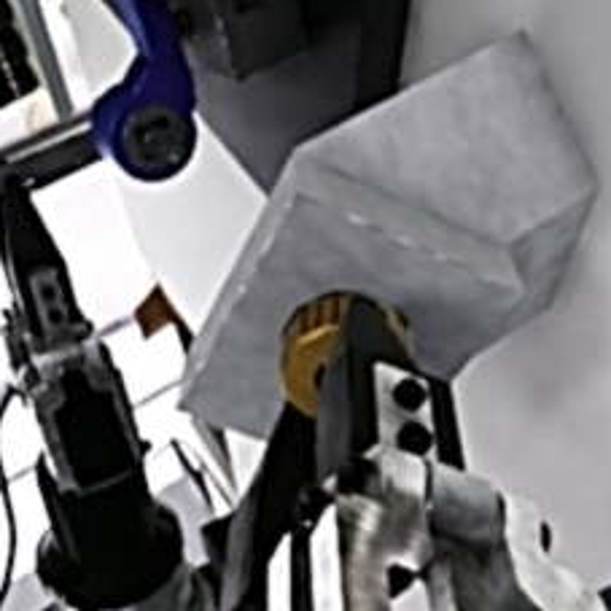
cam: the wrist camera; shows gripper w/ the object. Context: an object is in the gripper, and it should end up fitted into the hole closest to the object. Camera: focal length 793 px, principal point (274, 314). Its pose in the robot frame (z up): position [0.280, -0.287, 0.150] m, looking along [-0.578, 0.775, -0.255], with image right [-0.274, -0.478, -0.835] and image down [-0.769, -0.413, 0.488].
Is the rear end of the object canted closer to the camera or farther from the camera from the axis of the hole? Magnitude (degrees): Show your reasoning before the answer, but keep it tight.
If it were straight, the object would be seen about 38° from end-on
It's seen about 37° from end-on
Its rear end leans 38 - 37 = 1° closer to the camera, so its leading end points farther from the camera
Answer: 1° closer
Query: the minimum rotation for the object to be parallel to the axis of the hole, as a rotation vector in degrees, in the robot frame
[3, -1, -1]
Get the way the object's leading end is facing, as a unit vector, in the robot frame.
[-0.05, 0.83, -0.56]
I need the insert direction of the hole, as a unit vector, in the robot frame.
[-0.02, 0.86, -0.51]
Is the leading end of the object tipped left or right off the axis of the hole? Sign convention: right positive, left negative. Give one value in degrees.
3
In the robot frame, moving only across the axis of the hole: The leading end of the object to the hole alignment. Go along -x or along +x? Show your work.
Move right ≈ 0.0 mm, along [-0.16, -0.51, -0.85]
Move farther from the camera ≈ 13.9 mm, along [-0.99, 0.06, 0.15]
x: 0.0 × -0.16 + 13.9 × -0.99 = -13.8 mm
Answer: -x
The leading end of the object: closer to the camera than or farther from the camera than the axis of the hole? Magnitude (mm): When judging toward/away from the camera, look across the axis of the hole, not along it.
13.9 mm closer
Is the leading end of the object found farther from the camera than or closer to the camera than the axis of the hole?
closer
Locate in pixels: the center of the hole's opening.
(346, 344)
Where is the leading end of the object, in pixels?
(346, 346)
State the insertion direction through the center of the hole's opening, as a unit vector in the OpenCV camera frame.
[0.02, -0.59, 0.81]
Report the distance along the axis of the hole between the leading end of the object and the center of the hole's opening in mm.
18.4 mm
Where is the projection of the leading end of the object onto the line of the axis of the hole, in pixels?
(350, 392)
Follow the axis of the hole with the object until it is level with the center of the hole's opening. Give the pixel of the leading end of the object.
(342, 300)
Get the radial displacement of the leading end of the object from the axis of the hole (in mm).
13.9
